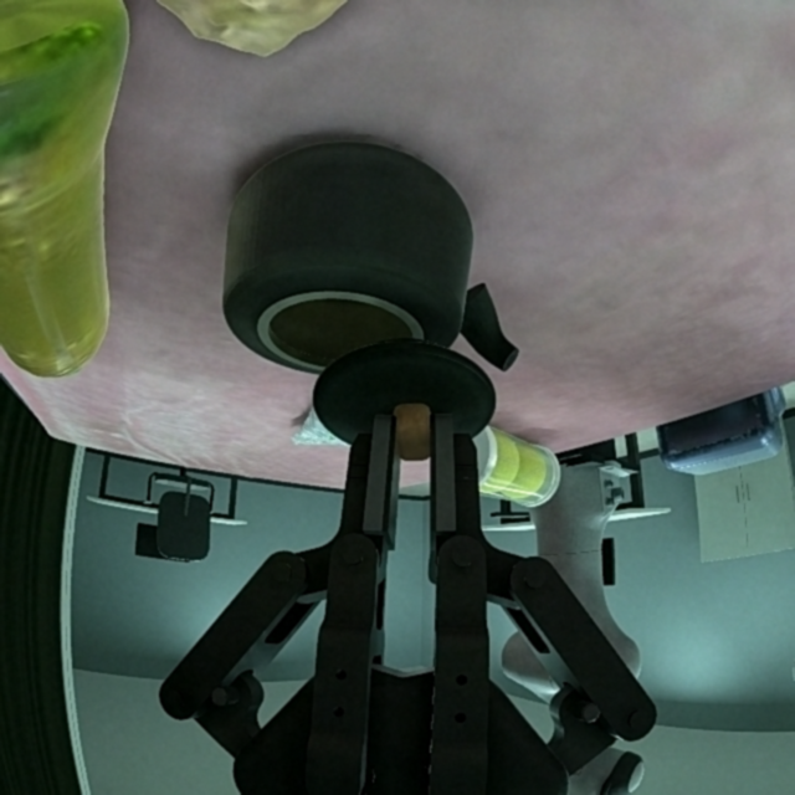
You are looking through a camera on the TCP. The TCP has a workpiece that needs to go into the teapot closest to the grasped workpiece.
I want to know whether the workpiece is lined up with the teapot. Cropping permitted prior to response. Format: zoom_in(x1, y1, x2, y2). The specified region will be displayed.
zoom_in(120, 270, 520, 670)
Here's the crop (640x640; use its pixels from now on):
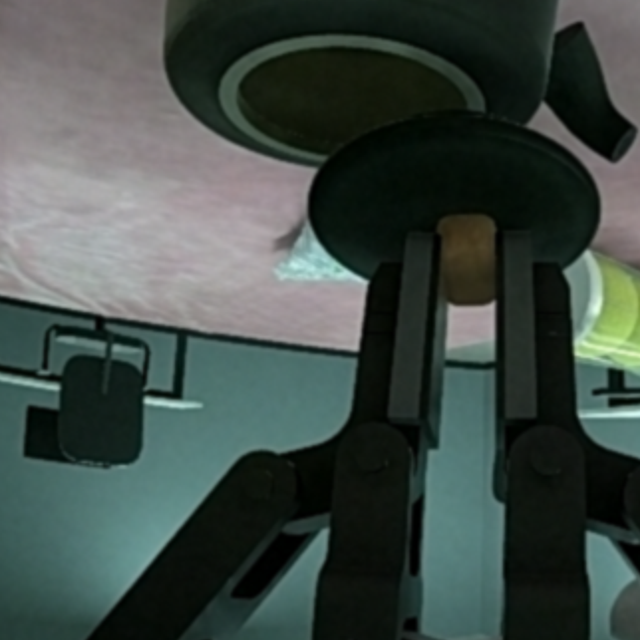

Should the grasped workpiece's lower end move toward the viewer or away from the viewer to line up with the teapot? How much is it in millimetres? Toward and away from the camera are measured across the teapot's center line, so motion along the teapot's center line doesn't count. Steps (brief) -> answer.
Leading end at [454, 177], teapot at [351, 112]
Gap along the axis ≈ 12.7 mm
Pushed straight in, it lands at [455, 125]
Its miss has a component of 8.5 px away from the viewer
Scale that way ≈ 2.11 px/mm
Offset = 8.5 / 2.11 = 4.0 mm
Answer: 4.0 mm toward

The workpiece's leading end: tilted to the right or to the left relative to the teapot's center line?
right

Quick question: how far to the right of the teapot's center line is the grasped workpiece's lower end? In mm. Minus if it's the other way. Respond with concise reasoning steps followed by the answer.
Leading end at [454, 177], teapot at [351, 112]
Gap along the axis ≈ 12.7 mm
Pushed straight in, it lands at [455, 125]
Its miss has a component of 104.9 px to the right
Scale that way ≈ 4.55 px/mm
Offset = 104.9 / 4.55 = 23.1 mm
Answer: 23.1

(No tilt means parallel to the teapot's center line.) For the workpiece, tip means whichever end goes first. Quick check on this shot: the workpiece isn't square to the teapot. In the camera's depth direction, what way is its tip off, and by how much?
Away from the camera, 17°
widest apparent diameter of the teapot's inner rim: 233 px
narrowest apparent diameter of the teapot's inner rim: 111 px
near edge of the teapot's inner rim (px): [344, 46]
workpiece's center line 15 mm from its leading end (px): [453, 235]
